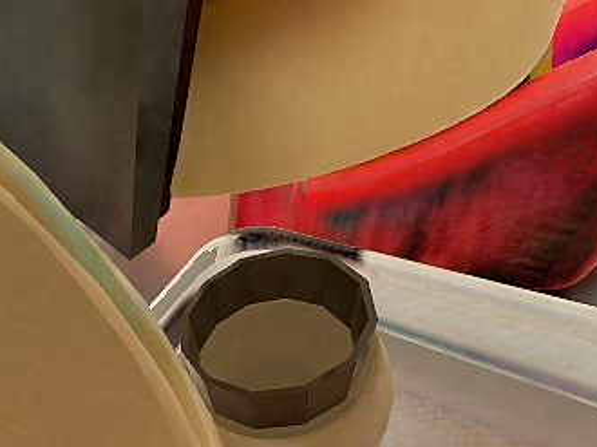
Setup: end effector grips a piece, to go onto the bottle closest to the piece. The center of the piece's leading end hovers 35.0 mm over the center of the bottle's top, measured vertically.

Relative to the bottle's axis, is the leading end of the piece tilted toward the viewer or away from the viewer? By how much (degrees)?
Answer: 13° toward
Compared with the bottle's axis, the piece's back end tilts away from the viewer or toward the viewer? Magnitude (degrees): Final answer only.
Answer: 13° away
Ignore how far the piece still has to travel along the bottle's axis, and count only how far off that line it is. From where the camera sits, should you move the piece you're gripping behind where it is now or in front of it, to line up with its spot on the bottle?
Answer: Behind
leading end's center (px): [286, 112]
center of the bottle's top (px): [270, 316]
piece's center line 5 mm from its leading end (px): [285, 52]
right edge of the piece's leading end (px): [528, 39]
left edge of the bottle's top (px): [179, 327]
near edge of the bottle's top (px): [271, 397]
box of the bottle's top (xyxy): [182, 249, 374, 395]
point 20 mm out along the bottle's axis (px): [265, 226]
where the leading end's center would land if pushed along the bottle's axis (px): [285, 320]
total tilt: 13°
